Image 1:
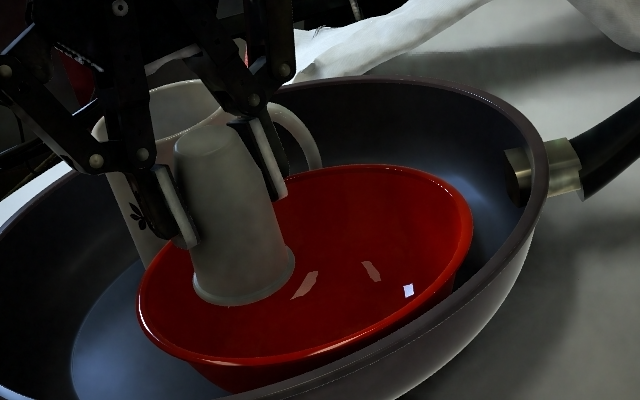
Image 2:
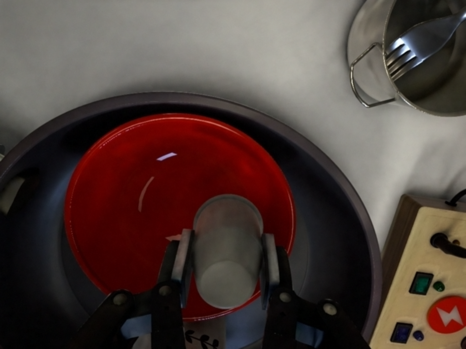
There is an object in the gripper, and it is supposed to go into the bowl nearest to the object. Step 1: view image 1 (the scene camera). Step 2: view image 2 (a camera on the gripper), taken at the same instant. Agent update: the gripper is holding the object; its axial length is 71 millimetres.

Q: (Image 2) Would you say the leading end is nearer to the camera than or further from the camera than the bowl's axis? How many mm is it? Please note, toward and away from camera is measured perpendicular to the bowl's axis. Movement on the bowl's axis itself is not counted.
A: Nearer, 12.2 mm

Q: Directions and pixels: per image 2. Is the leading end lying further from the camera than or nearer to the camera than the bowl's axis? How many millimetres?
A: Nearer, 12.2 mm

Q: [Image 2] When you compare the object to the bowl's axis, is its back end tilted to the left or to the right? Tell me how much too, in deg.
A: Left, 2°

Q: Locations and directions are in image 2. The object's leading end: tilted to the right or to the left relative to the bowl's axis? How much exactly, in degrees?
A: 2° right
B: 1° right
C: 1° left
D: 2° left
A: A

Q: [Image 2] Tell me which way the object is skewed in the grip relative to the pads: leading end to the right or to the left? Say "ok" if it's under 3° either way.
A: ok

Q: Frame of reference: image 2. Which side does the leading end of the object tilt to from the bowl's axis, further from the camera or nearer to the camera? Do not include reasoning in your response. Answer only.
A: Further

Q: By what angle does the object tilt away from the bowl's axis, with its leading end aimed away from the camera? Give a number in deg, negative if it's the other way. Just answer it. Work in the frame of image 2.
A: 5

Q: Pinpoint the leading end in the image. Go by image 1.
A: (245, 274)

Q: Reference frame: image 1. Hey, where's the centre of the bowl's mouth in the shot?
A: (300, 250)

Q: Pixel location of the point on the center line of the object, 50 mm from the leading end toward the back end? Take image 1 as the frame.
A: (217, 181)

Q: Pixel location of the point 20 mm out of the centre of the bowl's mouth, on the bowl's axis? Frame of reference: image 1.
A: (288, 215)

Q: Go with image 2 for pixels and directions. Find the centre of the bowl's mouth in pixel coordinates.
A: (181, 229)

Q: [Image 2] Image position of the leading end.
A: (228, 226)

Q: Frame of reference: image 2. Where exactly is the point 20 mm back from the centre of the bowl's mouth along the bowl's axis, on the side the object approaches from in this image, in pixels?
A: (176, 243)

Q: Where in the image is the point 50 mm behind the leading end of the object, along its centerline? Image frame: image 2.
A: (226, 262)

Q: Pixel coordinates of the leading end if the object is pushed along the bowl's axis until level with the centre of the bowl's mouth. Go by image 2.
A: (228, 220)

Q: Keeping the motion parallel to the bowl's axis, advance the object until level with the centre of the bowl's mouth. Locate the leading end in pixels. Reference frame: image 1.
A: (251, 291)

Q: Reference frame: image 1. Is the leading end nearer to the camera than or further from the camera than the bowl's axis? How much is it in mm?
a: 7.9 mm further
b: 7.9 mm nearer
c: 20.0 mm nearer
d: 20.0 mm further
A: c

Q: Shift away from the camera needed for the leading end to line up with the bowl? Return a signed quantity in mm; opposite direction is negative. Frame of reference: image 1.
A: 20.0
